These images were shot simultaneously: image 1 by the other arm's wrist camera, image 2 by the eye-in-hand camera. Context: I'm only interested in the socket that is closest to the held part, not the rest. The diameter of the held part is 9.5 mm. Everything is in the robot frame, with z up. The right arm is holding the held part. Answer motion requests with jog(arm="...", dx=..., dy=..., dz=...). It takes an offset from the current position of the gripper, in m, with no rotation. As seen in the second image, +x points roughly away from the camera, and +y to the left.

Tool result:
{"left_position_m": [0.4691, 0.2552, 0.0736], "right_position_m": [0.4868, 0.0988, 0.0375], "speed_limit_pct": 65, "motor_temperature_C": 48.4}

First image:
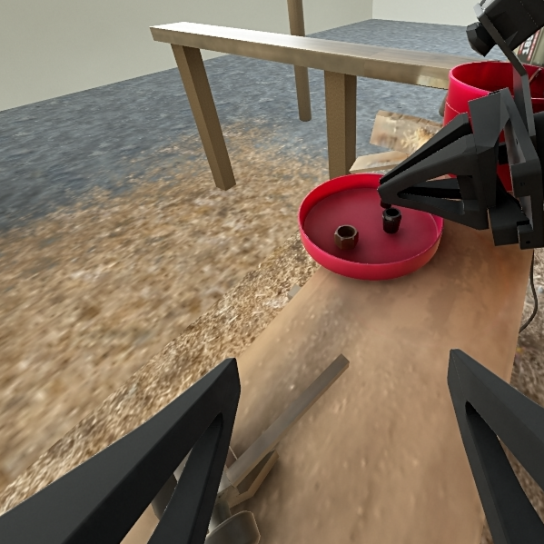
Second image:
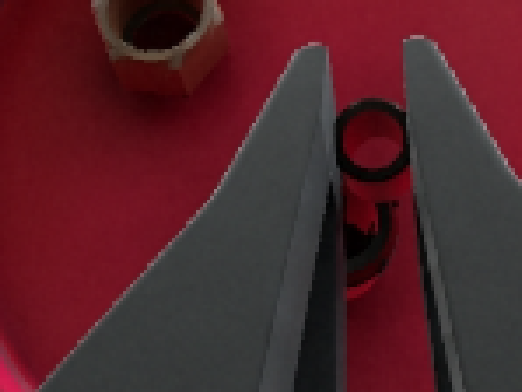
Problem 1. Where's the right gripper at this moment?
[0.4868, 0.0988, 0.0375]
